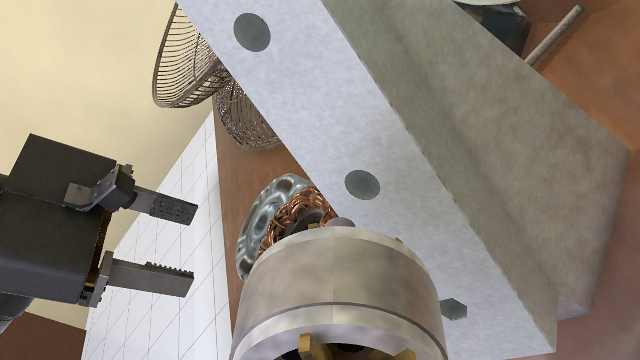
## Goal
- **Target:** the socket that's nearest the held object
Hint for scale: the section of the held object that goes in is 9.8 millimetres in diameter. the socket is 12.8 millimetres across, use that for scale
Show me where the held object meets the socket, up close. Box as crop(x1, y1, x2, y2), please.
crop(240, 70, 480, 310)
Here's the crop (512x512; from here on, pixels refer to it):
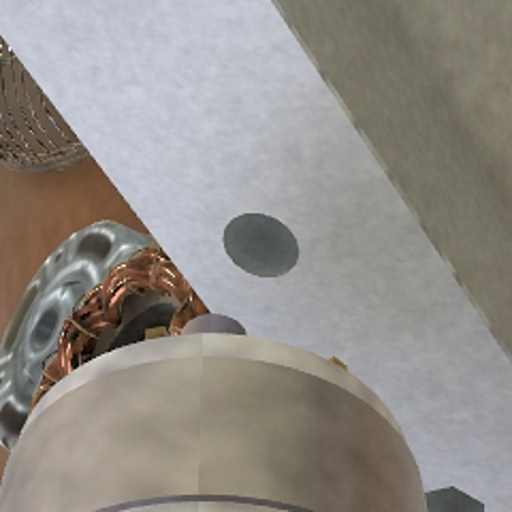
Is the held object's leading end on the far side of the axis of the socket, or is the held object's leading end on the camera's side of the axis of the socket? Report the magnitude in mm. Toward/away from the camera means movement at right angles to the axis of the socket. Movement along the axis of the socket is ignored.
camera's side, 2.8 mm
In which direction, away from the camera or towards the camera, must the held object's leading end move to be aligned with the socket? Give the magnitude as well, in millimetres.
away, 2.8 mm
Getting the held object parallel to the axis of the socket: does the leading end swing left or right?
right
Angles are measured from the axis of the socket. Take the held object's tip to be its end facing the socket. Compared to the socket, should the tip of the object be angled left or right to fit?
Right.
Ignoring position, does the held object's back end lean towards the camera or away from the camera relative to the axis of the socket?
towards
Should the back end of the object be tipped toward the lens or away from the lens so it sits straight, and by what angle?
Away from the lens, 6°
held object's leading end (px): x=213, y=339
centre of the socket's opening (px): x=260, y=245
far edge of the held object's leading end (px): x=202, y=363
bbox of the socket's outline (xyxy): [222, 213, 299, 277]
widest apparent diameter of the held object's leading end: 69 px
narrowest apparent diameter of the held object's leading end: 51 px
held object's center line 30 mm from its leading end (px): x=211, y=499
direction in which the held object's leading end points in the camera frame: [0.04, -0.60, 0.80]
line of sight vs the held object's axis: 42°
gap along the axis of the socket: 26.9 mm
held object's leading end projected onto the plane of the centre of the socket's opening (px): x=265, y=233
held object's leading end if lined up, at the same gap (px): x=208, y=352
